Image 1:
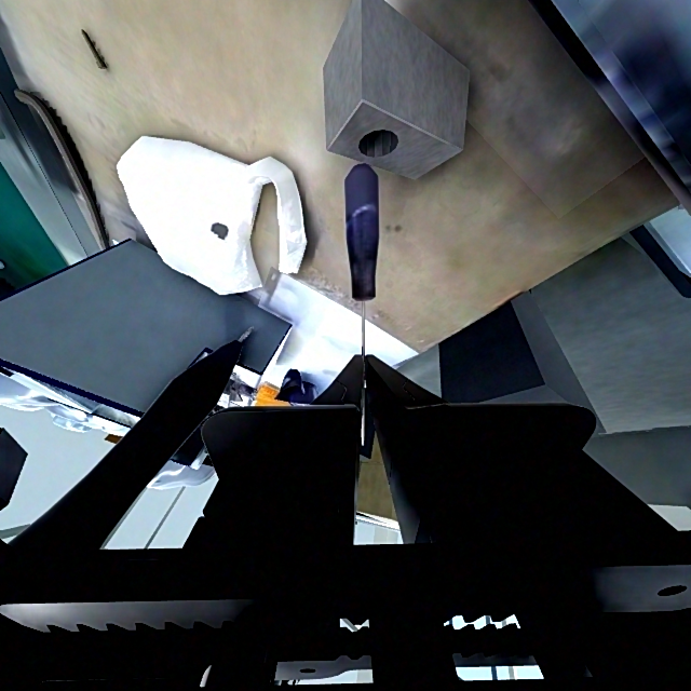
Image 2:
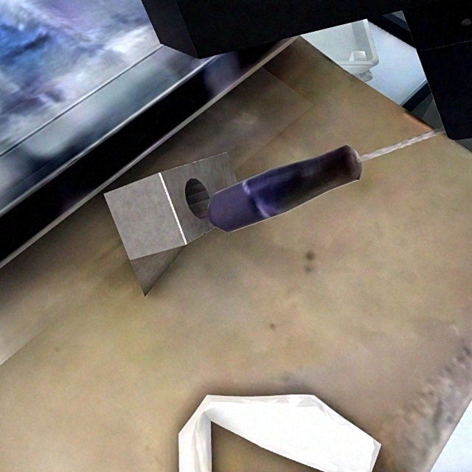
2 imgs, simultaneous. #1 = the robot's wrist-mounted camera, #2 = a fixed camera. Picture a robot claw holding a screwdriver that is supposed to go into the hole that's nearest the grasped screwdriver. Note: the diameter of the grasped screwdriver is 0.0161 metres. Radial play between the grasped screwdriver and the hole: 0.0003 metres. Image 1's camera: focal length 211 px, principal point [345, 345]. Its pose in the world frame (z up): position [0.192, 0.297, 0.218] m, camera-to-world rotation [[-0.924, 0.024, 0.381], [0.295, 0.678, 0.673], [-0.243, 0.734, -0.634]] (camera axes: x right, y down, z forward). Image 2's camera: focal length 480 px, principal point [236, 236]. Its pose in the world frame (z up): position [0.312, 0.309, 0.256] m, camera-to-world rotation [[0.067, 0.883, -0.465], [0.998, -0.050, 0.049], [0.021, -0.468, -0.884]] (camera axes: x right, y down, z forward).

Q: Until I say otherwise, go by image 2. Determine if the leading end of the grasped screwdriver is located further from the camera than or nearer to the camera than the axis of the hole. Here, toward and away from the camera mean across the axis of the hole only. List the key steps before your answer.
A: Image 2: leading end at [215, 215], hole at [198, 198]
Image 1: leading end at [361, 170], hole at [378, 144]
Let g be the gap along the axis, d the offset away from image 2's camera, and s the offset downward in image 2
s ≈ 8.1 mm
In image 2 it looks 4.0 mm out along the axis: 0.84 g + 0.54 d - 0.01 s = 4.0
In image 1 it looks -7.4 mm across the axis (right is positive): 0.74 d - 0.68 s = -7.4
Solving: g = 6.5 mm, d = -2.6 mm
=> nearer
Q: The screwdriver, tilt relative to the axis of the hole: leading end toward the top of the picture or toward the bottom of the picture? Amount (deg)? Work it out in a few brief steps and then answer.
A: Leading end at [215, 215]
50 mm back along its center line: [335, 169]
If it were straight, that would be at [340, 177]
The difference has a component of 9.3 px toward the top of the picture
At about 3.09 px/mm, that's 9.3 / 3.09 = 3.0 mm
Its rear end leans asin(3.0 / 50) = 3° that way, so its leading end points toward the bottom of the picture
=> down, 3°
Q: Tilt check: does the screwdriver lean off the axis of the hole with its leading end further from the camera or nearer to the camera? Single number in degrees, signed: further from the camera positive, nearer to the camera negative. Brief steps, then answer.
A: If it were straight, the screwdriver would be seen about 59° from end-on
It's seen about 56° from end-on
Its rear end leans 59 - 56 = 3° nearer to the camera, so its leading end points further from the camera
=> 3
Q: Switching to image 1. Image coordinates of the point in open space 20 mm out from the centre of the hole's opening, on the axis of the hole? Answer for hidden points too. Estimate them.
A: [377, 198]
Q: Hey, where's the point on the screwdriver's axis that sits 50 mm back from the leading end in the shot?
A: [363, 285]
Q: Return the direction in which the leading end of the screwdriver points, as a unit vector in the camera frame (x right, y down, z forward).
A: [-0.03, -0.99, -0.16]
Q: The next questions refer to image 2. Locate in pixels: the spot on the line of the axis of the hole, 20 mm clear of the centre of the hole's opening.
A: [241, 184]
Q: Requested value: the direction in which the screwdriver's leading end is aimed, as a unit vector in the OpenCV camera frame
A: [-0.80, 0.27, 0.53]
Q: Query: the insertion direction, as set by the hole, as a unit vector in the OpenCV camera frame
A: [-0.84, 0.23, 0.49]
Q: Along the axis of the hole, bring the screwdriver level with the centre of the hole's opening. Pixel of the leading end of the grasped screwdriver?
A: [201, 219]
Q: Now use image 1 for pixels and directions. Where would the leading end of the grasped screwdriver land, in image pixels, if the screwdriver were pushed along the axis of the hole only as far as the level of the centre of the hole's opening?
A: [361, 153]
